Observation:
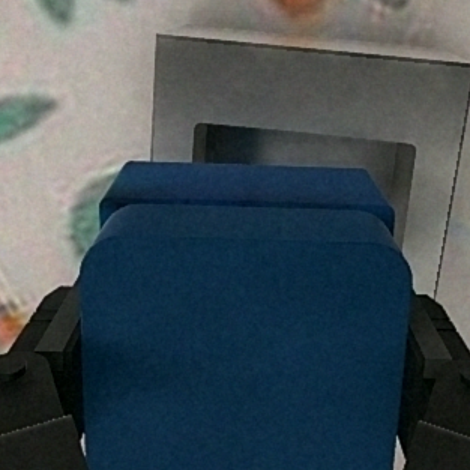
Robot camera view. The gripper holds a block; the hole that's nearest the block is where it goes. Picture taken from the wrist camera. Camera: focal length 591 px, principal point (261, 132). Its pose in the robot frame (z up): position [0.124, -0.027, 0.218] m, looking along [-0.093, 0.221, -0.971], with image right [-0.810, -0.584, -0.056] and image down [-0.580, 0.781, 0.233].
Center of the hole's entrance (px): (294, 235)
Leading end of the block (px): (243, 273)
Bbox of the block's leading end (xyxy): [124, 159, 369, 378]
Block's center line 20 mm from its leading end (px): (243, 311)
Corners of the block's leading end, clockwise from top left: (124, 159), (369, 166), (351, 378), (127, 373)
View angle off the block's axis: 26°
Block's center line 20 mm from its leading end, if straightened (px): (236, 312)
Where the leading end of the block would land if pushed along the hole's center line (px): (249, 241)

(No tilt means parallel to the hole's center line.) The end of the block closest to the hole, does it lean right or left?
It leans left.

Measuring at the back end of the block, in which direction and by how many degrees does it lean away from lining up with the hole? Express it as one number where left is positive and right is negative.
-4°

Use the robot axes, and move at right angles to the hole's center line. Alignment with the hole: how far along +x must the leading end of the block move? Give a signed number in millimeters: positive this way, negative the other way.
-9.7

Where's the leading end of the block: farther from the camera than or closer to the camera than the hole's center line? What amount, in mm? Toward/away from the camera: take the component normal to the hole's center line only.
3.6 mm farther

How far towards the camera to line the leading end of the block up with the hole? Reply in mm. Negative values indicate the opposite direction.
3.6

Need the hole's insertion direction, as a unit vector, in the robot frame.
[0.00, 0.00, -1.00]

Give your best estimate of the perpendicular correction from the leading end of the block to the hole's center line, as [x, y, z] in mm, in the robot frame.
[-9.7, -10.1, 0.0]

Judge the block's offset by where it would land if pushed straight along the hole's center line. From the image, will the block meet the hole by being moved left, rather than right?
No

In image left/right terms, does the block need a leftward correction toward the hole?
No

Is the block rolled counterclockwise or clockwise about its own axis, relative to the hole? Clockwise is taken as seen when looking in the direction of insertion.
Counterclockwise

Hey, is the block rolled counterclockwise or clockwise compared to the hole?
Counterclockwise
